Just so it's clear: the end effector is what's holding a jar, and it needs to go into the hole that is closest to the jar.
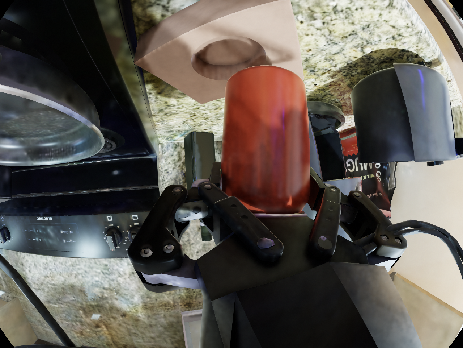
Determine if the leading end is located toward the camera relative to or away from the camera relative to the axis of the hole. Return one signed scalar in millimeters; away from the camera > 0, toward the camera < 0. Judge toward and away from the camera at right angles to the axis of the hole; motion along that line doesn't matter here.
-1.8
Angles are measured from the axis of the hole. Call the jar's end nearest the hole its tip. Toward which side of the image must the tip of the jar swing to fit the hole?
Left
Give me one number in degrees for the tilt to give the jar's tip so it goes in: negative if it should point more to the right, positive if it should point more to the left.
+7.6°
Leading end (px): (265, 86)
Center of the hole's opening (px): (228, 61)
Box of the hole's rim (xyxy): [191, 35, 265, 80]
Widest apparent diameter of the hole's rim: 75 px
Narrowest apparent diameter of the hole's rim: 44 px
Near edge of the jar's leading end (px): (265, 64)
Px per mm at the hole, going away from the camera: 0.6
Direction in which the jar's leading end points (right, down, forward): [0.04, -1.00, 0.08]
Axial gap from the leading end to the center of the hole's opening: 36.7 mm
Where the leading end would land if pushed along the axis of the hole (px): (259, 55)
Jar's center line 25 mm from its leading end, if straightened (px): (269, 111)
